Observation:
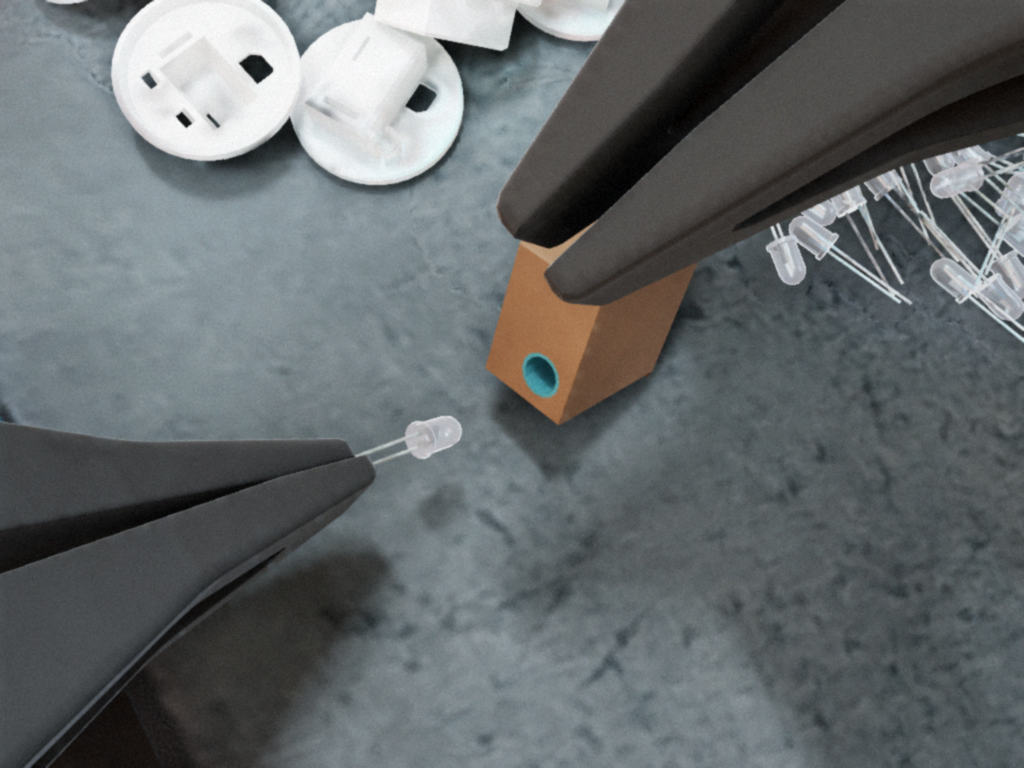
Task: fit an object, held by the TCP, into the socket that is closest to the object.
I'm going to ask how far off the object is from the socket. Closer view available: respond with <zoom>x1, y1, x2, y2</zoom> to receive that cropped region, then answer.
<zoom>340, 290, 600, 550</zoom>
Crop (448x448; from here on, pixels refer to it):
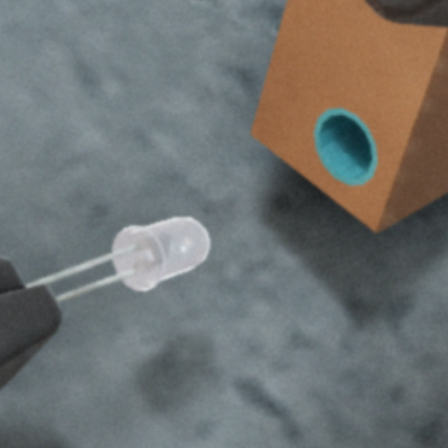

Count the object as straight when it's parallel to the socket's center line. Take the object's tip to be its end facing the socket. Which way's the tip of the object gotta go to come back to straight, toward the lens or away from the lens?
Toward

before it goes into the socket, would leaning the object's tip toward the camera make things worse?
no

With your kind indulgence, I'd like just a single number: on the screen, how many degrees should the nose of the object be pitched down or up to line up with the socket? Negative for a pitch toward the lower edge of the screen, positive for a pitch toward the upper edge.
+7°

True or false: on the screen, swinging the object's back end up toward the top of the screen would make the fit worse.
True

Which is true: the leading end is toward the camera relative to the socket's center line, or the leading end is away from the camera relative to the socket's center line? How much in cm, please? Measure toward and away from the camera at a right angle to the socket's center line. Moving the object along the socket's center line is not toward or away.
0.96 cm away

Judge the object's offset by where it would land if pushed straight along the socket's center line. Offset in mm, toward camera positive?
-9.6 mm

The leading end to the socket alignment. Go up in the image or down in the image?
Up

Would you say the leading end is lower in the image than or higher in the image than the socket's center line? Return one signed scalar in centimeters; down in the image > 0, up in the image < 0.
0.13

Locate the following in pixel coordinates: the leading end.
(200, 237)

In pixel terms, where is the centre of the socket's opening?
(345, 147)

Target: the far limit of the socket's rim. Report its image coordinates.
(324, 158)

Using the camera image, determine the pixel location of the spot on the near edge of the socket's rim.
(367, 135)

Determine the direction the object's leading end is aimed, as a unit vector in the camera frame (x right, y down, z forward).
[0.63, -0.19, 0.76]

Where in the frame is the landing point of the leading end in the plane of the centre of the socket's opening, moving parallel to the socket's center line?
(290, 190)

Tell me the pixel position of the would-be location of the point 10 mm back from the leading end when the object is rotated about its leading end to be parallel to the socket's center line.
(119, 279)
